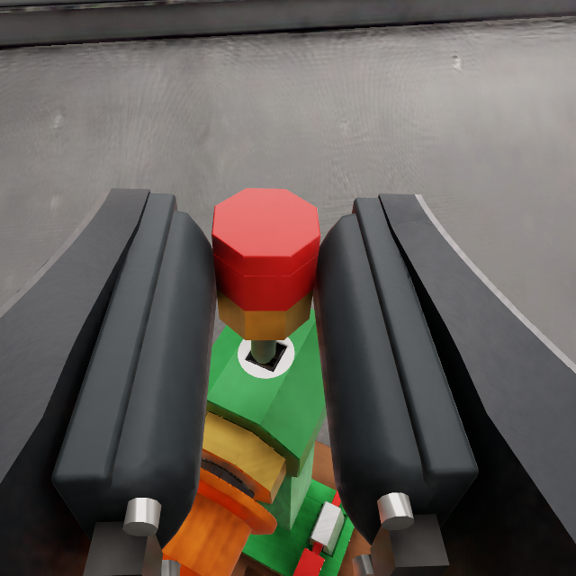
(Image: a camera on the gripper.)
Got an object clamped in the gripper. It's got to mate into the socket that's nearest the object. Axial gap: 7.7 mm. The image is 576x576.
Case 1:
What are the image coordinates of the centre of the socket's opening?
[266, 352]

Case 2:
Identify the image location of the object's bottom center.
[263, 356]

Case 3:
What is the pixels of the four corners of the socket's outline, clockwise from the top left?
[260, 336], [285, 346], [272, 370], [246, 358]

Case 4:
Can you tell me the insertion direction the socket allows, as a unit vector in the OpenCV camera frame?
[0.00, 0.62, 0.79]

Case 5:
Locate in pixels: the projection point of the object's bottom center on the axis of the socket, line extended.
[265, 334]

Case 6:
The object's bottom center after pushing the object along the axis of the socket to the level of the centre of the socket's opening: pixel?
[264, 374]

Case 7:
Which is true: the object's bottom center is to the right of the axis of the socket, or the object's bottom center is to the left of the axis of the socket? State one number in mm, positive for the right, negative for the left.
-0.8

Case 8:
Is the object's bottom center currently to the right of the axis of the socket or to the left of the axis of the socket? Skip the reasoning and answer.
left

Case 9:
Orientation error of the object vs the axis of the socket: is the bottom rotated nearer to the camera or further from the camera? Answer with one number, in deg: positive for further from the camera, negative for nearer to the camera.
-4

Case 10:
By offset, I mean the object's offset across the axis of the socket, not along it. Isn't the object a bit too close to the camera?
Yes

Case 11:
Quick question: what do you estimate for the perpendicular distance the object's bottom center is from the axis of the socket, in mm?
5.5
